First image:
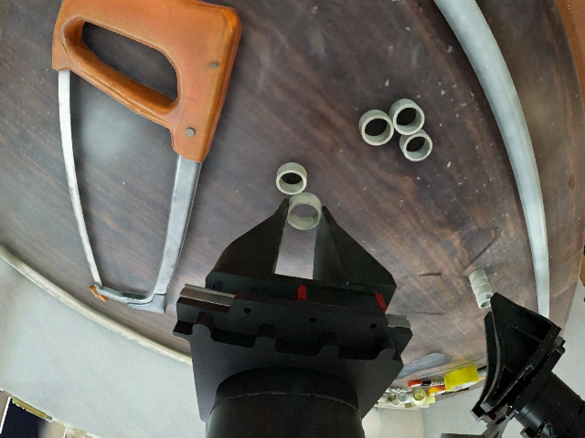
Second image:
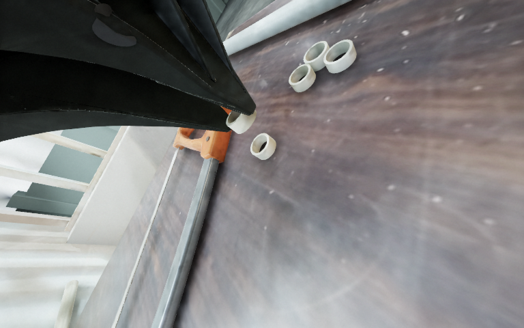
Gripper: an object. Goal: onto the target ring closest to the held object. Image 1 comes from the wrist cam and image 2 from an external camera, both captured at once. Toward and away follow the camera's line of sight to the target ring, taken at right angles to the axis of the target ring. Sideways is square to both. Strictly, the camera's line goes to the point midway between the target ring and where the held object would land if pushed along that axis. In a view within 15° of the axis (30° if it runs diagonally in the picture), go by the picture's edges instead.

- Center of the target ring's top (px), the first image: [291, 182]
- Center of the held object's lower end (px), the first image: [304, 206]
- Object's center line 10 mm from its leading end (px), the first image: [304, 215]
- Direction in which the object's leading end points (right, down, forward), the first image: [0.05, -0.59, 0.81]
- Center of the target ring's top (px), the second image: [259, 143]
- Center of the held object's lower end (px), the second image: [246, 121]
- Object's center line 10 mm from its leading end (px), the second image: [235, 113]
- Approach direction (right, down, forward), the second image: [0.65, 0.37, 0.67]
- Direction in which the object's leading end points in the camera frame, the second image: [0.67, 0.46, 0.59]
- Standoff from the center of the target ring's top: 25.1 mm
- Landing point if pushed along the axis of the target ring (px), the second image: [267, 138]
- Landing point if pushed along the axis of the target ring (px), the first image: [304, 183]

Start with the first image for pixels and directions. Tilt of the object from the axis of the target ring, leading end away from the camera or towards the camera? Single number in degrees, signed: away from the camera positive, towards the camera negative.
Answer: +6.9

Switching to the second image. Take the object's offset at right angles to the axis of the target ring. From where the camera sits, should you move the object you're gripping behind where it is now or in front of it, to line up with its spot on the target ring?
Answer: Behind

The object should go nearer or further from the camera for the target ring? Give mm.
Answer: Further, 4.7 mm.
